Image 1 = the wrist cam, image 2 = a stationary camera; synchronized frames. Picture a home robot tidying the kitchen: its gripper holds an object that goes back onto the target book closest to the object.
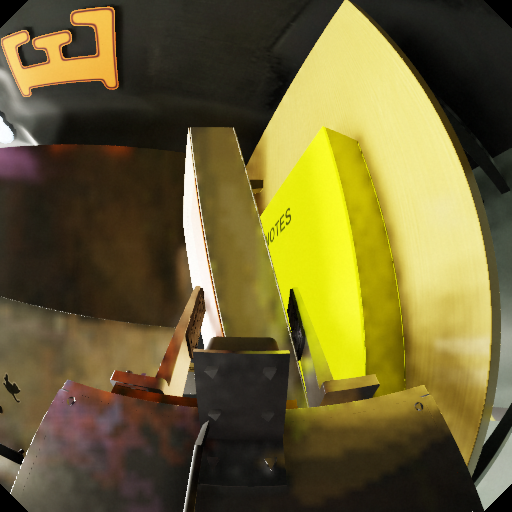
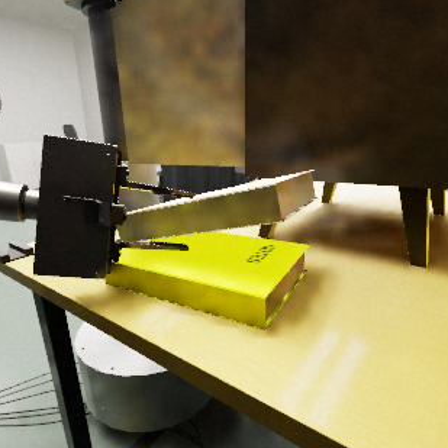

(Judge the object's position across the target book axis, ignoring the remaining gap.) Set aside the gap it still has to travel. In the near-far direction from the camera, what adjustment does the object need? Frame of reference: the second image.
Move it nearer the camera.
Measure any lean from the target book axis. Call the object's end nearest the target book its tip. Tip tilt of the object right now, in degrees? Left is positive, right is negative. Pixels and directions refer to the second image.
-11.0°
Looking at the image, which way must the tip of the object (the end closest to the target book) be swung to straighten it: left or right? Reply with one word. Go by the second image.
left
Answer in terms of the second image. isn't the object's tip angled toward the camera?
yes
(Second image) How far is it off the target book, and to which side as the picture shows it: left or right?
20.7 mm to the right
